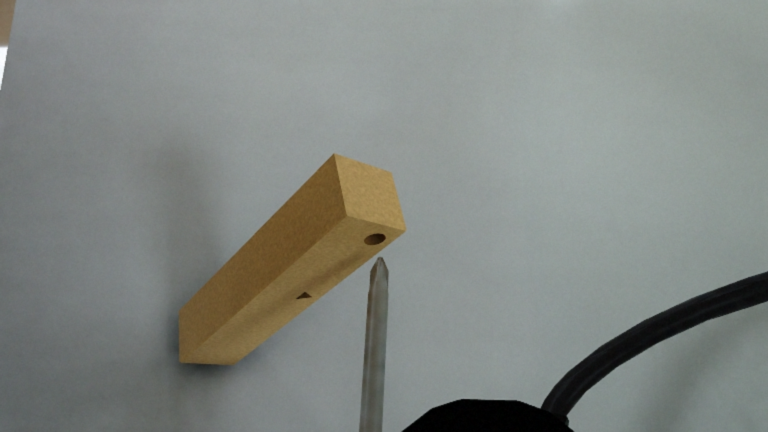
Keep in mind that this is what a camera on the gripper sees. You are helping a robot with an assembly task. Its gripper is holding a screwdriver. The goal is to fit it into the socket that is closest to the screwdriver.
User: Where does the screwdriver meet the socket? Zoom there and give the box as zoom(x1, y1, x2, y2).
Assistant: zoom(330, 190, 490, 350)
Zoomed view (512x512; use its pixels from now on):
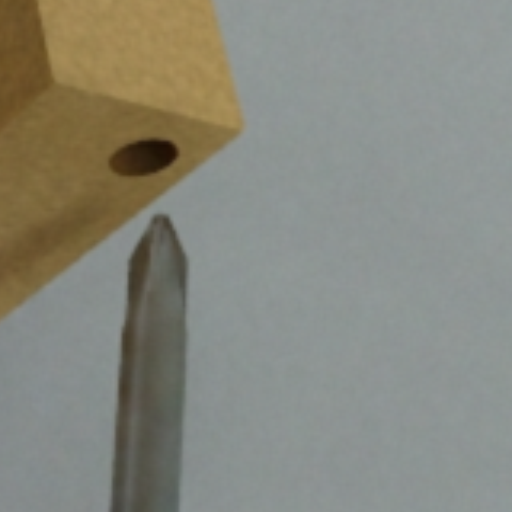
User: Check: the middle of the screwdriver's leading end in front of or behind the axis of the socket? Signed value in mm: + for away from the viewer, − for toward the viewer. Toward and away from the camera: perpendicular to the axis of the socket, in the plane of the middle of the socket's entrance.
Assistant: 2.0
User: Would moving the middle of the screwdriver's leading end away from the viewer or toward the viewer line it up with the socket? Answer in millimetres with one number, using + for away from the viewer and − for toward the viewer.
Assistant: -2.0
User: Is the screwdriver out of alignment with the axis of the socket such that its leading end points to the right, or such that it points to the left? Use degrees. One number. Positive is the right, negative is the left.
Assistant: 15
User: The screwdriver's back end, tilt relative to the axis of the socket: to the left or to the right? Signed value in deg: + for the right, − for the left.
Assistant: -15
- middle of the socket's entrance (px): [143, 158]
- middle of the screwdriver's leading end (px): [161, 217]
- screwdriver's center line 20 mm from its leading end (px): [150, 400]
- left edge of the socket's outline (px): [108, 166]
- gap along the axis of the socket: 6.2 mm
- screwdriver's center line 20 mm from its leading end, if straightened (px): [201, 394]
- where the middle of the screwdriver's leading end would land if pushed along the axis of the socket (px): [149, 166]
